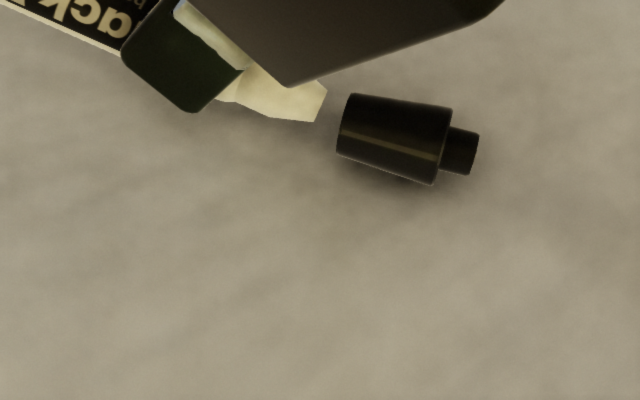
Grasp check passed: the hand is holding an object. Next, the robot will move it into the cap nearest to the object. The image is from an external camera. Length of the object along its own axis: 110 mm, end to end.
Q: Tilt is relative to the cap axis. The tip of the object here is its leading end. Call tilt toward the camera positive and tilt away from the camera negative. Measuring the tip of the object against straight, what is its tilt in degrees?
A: -9.2°

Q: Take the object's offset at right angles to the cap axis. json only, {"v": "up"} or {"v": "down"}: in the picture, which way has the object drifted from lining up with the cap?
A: {"v": "up"}

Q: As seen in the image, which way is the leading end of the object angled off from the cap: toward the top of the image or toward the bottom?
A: bottom

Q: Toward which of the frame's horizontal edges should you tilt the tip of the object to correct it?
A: Toward the top edge
